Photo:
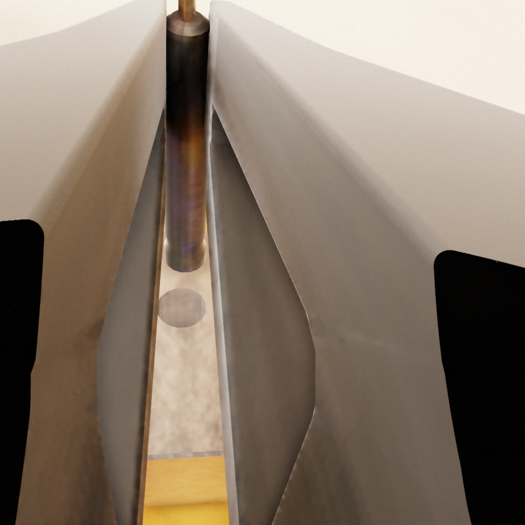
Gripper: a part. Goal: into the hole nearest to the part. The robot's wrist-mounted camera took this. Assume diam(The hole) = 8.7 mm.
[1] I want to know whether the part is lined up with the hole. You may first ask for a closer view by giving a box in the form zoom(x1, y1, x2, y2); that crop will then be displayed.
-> zoom(50, 150, 360, 460)
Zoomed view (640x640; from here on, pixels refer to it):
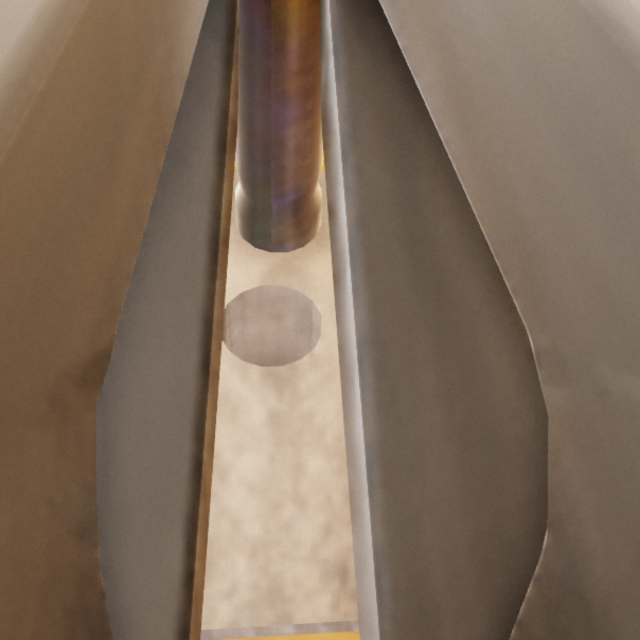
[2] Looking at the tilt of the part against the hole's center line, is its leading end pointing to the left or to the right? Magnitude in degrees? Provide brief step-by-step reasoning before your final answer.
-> Leading end at (278, 224)
20 mm back along its center line: (279, 57)
If it were straight, that would be at (278, 46)
The difference has a component of 0.7 px to the right
At about 13.49 px/mm, that's 0.7 / 13.49 = 0.1 mm
Its tail end leans asin(0.1 / 20) = 0° that way
=> 0°
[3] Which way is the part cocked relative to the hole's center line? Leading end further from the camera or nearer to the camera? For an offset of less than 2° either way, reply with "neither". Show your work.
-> Leading end at (278, 224)
20 mm back along its center line: (279, 57)
If it were straight, that would be at (278, 46)
The difference has a component of 10.0 px nearer to the camera
At about 8.83 px/mm, that's 10.0 / 8.83 = 1.1 mm
Its tail end leans asin(1.1 / 20) = 3° that way, so its leading end points further from the camera
=> further
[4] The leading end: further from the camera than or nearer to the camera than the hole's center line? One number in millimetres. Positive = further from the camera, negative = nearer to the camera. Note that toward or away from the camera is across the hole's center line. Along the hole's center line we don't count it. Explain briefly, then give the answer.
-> Leading end at (278, 224), hole at (271, 324)
Gap along the axis ≈ 5.3 mm
Pushed straight in, it lands at (278, 263)
Its miss has a component of 61.4 px further from the camera
Scale that way ≈ 8.9 px/mm
Offset = 61.4 / 8.9 = 6.9 mm
=> 6.9
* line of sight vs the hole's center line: 37°
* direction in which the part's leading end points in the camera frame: [-0.10, 0.62, 0.78]
